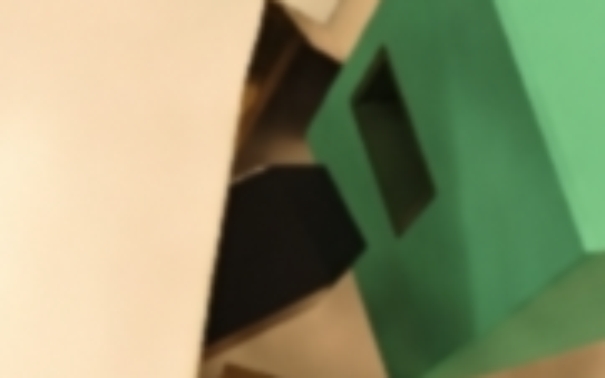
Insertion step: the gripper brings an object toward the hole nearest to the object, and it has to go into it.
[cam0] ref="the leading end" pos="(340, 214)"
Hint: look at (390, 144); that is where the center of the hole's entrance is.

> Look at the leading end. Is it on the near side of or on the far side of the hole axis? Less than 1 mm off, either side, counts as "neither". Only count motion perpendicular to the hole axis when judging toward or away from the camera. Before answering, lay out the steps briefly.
Leading end at (340, 214), hole at (390, 144)
Gap along the axis ≈ 6.6 mm
Pushed straight in, it lands at (420, 192)
Its miss has a component of 16.8 px to the near side
Scale that way ≈ 4.24 px/mm
Offset = 16.8 / 4.24 = 4.0 mm
Answer: near side
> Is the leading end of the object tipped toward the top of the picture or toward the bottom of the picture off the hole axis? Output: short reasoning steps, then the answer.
Leading end at (340, 214)
10 mm back along its center line: (222, 272)
If it were straight, that would be at (214, 248)
The difference has a component of 24.6 px toward the bottom of the picture
At about 13.43 px/mm, that's 24.6 / 13.43 = 1.8 mm
Its back end leans asin(1.8 / 10) = 10° that way, so its leading end points toward the top of the picture
Answer: up
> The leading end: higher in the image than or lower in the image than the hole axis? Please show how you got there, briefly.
Leading end at (340, 214), hole at (390, 144)
Gap along the axis ≈ 6.6 mm
Pushed straight in, it lands at (420, 192)
Its miss has a component of 53.9 px toward the bottom of the picture
Scale that way ≈ 12.96 px/mm
Offset = 53.9 / 12.96 = 4.2 mm
Answer: lower
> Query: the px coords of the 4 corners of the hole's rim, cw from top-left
(384, 57), (430, 186), (395, 226), (354, 107)
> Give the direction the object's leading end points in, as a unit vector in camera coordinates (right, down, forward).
[0.89, -0.44, 0.14]
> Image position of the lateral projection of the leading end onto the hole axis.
(312, 165)
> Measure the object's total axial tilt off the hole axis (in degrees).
11 deg
